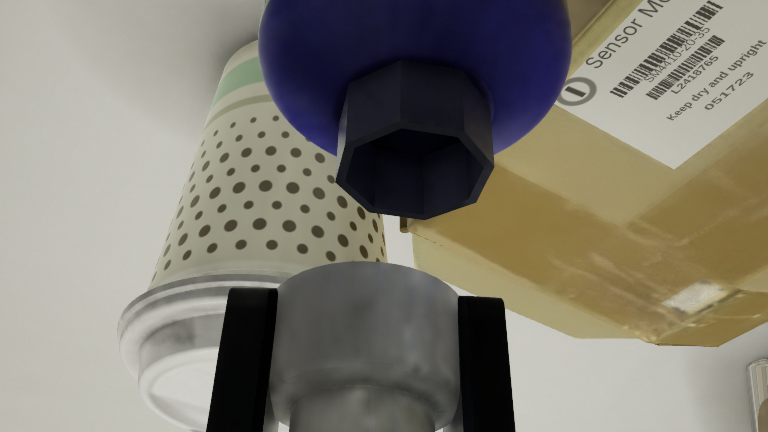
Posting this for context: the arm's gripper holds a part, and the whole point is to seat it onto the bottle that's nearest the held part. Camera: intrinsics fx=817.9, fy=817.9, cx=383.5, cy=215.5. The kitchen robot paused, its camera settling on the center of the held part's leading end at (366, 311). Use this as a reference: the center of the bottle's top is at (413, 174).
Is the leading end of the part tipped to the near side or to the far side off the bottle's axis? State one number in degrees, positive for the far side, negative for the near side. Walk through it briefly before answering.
If it were straight, the part would be seen about 61° from end-on
It's seen about 61° from end-on
Its rear end leans 61 - 61 = 0°
So: 0
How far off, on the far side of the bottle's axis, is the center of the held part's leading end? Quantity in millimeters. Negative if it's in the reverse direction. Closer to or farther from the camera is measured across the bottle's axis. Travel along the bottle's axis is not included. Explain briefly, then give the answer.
Leading end at (366, 311), bottle at (413, 174)
Gap along the axis ≈ 15.8 mm
Pushed straight on, it lands at (369, 223)
Its miss has a component of 49.6 px to the far side
Scale that way ≈ 3.87 px/mm
Offset = 49.6 / 3.87 = 12.8 mm
So: 12.8
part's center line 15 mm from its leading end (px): (363, 407)
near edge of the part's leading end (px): (365, 258)
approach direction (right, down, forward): [0.02, -0.82, 0.58]
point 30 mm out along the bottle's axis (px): (414, 362)
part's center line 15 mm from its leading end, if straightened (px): (363, 407)
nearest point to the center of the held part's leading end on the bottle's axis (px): (413, 266)
